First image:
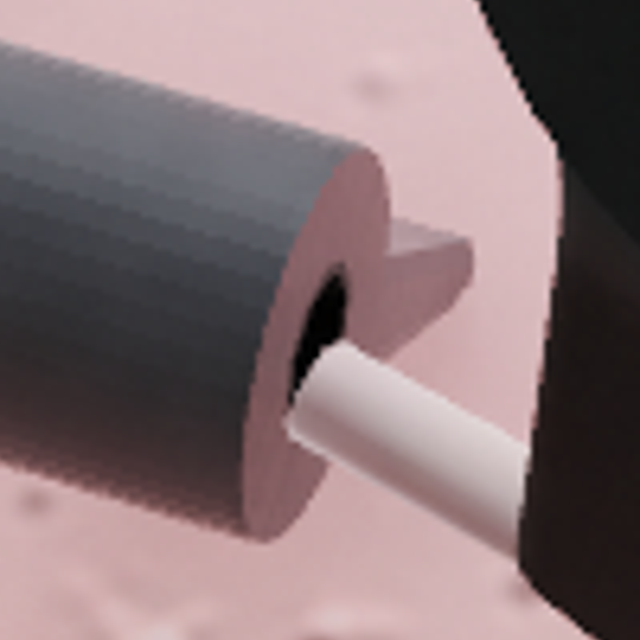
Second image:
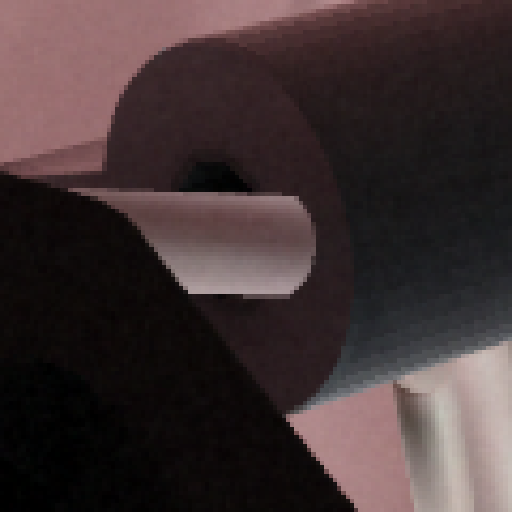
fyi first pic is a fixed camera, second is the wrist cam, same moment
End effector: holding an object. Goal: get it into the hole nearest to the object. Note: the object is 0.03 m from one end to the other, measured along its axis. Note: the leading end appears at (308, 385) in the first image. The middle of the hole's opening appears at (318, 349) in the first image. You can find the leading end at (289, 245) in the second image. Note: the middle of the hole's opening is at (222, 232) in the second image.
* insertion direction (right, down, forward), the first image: [-0.94, -0.31, 0.14]
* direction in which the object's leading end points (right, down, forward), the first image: [-0.87, -0.49, 0.00]
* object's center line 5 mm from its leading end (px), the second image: (207, 243)
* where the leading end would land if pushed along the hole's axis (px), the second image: (320, 236)
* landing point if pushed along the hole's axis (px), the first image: (268, 373)

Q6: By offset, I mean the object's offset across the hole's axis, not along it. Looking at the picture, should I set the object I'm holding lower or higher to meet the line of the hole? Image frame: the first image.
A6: higher

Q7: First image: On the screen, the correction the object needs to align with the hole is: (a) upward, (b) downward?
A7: (a) upward

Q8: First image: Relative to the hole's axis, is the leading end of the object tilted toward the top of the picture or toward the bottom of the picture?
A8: up

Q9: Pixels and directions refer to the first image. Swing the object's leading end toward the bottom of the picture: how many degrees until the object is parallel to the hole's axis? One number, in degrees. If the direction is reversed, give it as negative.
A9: +13

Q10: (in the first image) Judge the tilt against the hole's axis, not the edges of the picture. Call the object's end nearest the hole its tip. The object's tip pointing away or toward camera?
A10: toward

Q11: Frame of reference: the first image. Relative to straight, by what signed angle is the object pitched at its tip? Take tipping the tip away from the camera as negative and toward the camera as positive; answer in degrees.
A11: +6°

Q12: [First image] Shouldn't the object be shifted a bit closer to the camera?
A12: No

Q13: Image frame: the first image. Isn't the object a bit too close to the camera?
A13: Yes

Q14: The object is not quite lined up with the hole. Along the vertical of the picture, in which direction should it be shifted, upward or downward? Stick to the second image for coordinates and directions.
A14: Upward

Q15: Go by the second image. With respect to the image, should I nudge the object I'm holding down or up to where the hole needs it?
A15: up
